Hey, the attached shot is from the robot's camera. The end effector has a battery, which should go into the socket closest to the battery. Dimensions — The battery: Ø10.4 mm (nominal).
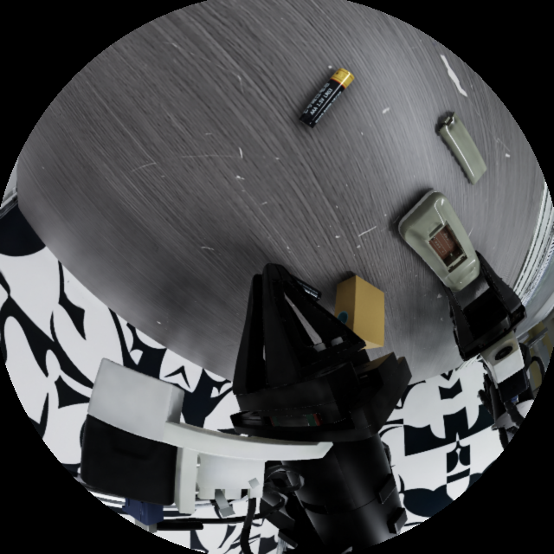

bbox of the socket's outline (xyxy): [337, 312, 347, 325]
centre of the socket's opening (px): (342, 318)
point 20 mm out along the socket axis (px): (324, 311)
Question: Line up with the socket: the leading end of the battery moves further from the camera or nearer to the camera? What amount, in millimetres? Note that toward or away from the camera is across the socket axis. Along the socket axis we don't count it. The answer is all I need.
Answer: nearer, 8.8 mm
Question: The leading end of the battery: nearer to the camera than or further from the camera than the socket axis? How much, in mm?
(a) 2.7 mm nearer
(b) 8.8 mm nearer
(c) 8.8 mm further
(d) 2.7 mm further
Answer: c
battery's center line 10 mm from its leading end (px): (309, 291)
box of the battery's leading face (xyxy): [313, 290, 322, 302]
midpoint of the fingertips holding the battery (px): (266, 271)
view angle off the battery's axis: 53.5°
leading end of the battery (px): (317, 296)
